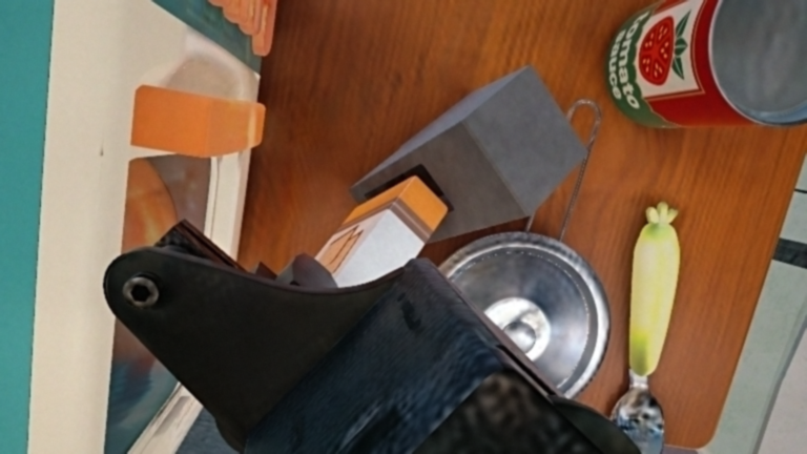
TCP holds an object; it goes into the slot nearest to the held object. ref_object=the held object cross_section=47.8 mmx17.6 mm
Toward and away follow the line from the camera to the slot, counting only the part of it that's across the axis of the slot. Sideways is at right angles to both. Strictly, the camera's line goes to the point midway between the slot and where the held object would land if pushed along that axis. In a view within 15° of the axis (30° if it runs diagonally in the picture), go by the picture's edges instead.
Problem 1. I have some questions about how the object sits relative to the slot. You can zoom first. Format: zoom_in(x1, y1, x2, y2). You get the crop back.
zoom_in(250, 60, 540, 350)
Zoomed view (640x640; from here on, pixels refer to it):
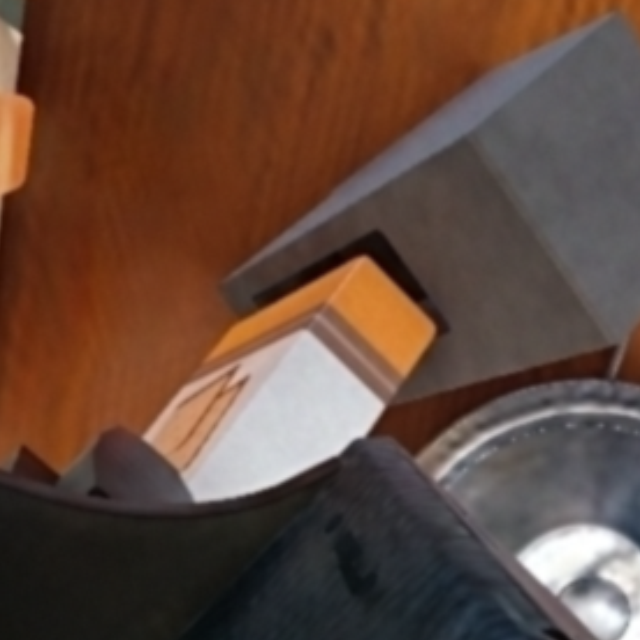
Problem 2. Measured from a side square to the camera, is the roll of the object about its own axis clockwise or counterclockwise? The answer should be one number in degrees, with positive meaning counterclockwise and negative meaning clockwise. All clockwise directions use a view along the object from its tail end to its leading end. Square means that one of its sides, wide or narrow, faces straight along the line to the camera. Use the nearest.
-15
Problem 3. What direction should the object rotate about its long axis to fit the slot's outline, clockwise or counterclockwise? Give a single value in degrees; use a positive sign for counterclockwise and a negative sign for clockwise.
0
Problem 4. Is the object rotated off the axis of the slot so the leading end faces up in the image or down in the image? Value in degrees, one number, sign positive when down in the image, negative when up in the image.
-10
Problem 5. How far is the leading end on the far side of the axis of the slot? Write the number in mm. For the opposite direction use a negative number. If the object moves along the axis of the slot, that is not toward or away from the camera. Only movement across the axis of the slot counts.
-6
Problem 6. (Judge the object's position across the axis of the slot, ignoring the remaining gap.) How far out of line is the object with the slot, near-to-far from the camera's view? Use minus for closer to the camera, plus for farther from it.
-6 mm
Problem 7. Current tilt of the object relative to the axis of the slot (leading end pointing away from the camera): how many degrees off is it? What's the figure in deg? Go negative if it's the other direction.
1
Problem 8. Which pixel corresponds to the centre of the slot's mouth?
(341, 312)
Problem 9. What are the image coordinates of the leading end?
(329, 324)
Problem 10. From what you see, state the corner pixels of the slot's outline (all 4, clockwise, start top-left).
(250, 298), (378, 227), (453, 331), (312, 380)
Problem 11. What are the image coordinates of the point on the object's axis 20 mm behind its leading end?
(266, 407)
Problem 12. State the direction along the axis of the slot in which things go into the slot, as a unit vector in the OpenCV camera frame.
[0.66, -0.59, 0.47]
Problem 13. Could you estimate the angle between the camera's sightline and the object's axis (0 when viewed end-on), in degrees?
60
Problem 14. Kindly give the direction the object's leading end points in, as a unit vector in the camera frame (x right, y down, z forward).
[0.52, -0.71, 0.48]
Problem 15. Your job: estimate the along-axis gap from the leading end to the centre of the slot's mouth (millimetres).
6
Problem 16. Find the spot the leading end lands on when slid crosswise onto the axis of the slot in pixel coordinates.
(317, 333)
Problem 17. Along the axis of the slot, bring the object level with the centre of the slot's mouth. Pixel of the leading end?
(354, 303)
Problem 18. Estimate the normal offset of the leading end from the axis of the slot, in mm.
6
